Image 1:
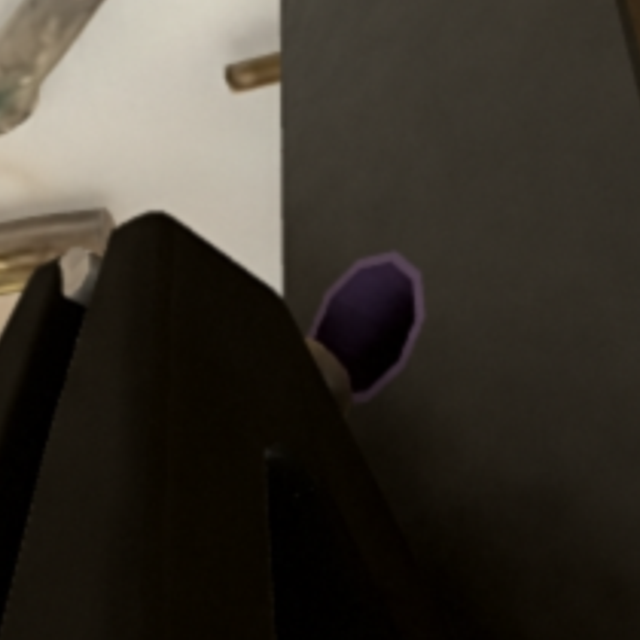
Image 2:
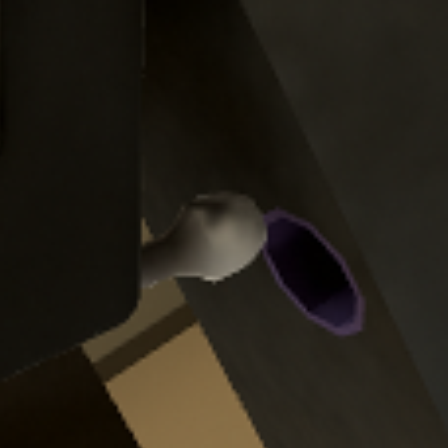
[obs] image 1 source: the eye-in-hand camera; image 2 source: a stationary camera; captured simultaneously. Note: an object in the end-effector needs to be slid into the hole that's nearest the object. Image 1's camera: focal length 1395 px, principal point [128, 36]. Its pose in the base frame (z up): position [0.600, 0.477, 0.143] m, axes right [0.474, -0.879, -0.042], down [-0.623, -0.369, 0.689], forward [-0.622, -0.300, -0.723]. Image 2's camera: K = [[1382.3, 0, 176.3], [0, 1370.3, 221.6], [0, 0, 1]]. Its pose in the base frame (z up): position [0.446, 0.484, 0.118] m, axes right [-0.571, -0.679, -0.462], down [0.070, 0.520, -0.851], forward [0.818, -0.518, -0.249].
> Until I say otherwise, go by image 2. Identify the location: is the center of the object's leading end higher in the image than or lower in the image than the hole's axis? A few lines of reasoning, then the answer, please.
Leading end at [254, 218], hole at [309, 273]
Gap along the axis ≈ 2.7 mm
Pushed straight in, it lands at [280, 200]
Its miss has a component of 75.9 px toward the top of the picture
Scale that way ≈ 12.69 px/mm
Offset = 75.9 / 12.69 = 6.0 mm
=> Higher
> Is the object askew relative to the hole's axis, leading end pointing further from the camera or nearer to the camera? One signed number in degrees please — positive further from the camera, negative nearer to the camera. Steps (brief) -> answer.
If it were straight, the object would be seen about 65° from end-on
It's seen about 72° from end-on
Its rear end leans 72 - 65 = 7° further from the camera, so its leading end points nearer to the camera
=> -7
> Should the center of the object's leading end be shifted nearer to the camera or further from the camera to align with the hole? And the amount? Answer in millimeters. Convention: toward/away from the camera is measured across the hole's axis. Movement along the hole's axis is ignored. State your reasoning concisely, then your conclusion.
Image 2: leading end at [254, 218], hole at [309, 273]
Image 1: leading end at [330, 401], hole at [363, 327]
Let g be the gap along the axis, d the offset away from image 2's camera, and s the offset downward in image 2
s ≈ -6.0 mm
In image 2 it looks 0.8 mm out along the axis: 0.9 g + 0.43 d + 0.01 s = 0.8
In image 1 it looks 5.7 mm across the axis (down is positive): -0.9 d - 0.43 s = 5.7
Solving: g = 2.6 mm, d = -3.5 mm
=> Further, 3.5 mm
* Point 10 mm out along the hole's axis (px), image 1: [262, 273]
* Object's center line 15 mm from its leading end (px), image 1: [191, 334]
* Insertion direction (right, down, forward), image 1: [0.79, 0.47, 0.40]
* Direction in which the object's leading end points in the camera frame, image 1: [0.68, 0.44, 0.58]
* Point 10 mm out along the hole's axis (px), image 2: [215, 342]
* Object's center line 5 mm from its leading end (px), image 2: [197, 243]
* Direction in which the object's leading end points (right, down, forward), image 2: [0.88, -0.38, 0.26]
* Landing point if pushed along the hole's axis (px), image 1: [357, 415]
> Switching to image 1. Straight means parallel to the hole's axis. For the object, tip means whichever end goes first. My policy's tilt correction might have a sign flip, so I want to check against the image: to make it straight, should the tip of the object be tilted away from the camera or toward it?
The tip should be tilted toward the camera.
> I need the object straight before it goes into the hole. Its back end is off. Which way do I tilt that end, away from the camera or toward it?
Away from the camera.
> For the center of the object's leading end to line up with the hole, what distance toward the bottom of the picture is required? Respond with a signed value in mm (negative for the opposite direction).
-5.8
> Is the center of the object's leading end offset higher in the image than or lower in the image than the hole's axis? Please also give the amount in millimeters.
Lower, 5.8 mm
